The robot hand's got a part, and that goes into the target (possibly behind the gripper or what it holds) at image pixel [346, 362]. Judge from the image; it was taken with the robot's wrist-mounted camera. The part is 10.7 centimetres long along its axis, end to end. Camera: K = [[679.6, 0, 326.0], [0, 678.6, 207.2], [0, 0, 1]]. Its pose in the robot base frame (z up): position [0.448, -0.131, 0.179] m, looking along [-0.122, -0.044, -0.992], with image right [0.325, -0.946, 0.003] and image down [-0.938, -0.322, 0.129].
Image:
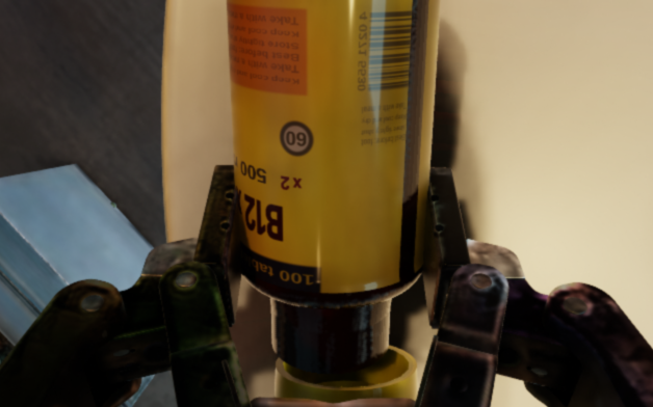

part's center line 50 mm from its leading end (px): (331, 171)
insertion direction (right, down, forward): [0.01, 0.99, 0.13]
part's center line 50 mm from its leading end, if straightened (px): (329, 162)
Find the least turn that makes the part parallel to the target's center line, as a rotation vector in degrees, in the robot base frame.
[-4, 13, 1]
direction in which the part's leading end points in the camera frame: [-0.01, 0.93, 0.36]
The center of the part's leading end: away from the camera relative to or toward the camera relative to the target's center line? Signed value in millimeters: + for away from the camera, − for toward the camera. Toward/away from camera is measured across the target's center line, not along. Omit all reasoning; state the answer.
-0.8
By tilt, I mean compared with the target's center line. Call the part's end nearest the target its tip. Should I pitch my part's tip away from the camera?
No.
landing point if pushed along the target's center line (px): (330, 363)
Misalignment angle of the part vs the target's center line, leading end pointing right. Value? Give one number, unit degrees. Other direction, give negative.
-1
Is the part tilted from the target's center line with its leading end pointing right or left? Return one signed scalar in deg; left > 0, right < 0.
1
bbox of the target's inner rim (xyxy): [283, 342, 408, 387]
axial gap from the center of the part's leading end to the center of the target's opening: 6.8 mm
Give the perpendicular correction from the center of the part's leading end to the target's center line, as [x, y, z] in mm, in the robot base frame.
[1.5, -4.2, -0.7]
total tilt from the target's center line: 13°
